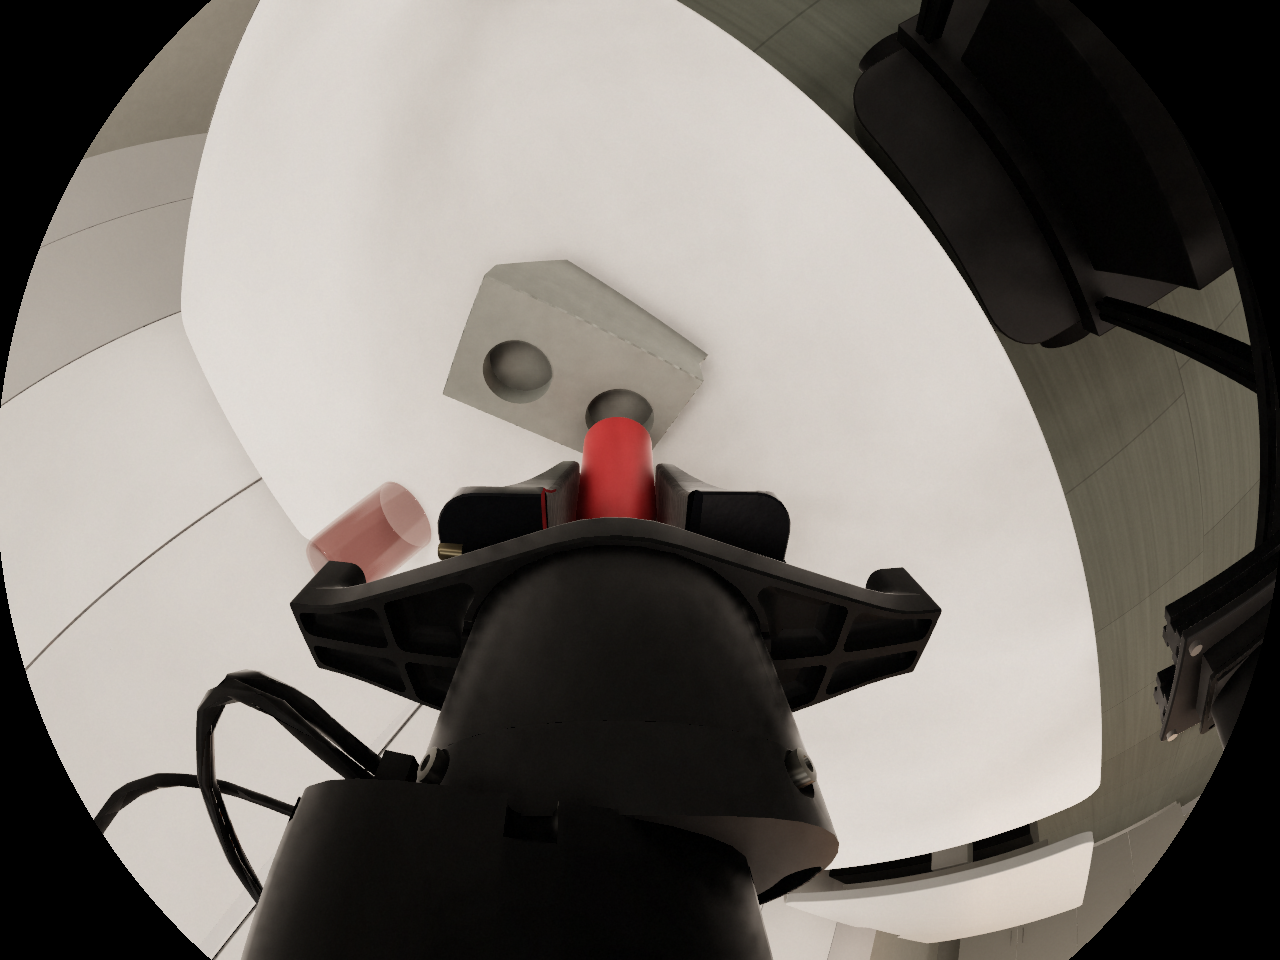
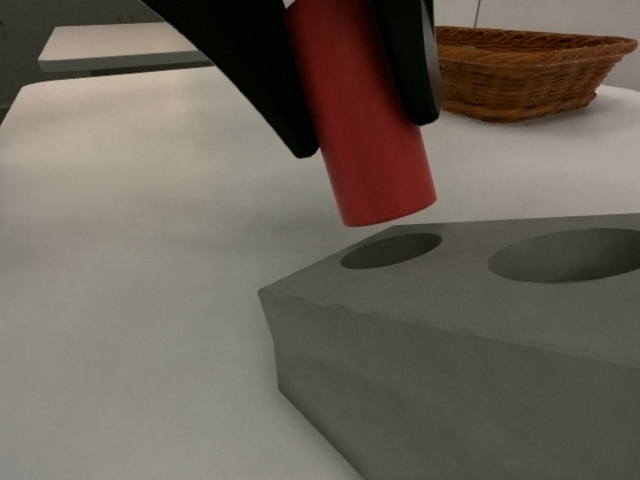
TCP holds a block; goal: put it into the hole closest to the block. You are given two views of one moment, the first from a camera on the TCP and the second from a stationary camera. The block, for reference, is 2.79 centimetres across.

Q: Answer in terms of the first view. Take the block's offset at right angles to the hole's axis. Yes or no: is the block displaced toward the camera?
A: No
